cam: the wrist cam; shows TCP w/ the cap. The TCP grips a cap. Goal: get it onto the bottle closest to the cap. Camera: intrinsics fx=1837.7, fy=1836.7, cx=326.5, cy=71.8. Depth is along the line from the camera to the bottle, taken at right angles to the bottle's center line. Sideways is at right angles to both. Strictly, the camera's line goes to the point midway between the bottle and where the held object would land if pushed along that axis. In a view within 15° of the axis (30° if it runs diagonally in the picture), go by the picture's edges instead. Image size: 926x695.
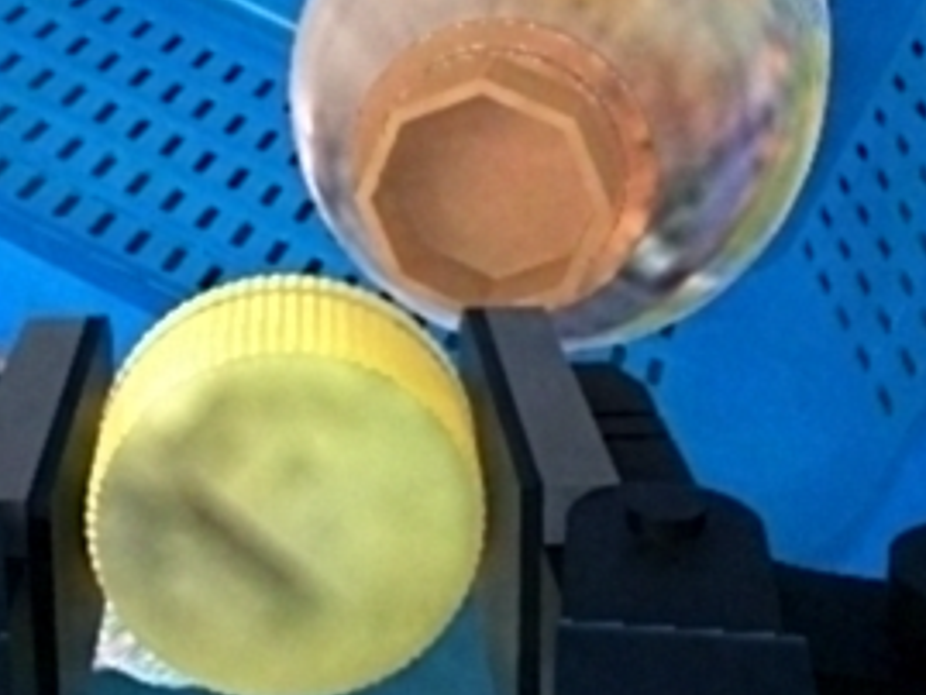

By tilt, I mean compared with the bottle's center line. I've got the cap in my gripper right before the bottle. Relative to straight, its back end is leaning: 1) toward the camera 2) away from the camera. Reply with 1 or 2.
1
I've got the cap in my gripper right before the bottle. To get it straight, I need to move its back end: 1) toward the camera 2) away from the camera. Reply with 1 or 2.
2
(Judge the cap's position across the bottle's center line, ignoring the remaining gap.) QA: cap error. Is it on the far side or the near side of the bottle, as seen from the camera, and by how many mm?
Far side, 14.0 mm
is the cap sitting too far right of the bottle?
no
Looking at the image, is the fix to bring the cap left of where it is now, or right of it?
The fix is to bring it right.
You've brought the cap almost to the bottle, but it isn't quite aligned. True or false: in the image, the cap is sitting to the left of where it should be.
True
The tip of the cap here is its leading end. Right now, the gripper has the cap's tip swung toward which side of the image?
Left
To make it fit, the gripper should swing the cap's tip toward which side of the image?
Right
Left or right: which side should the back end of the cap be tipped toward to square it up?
Left
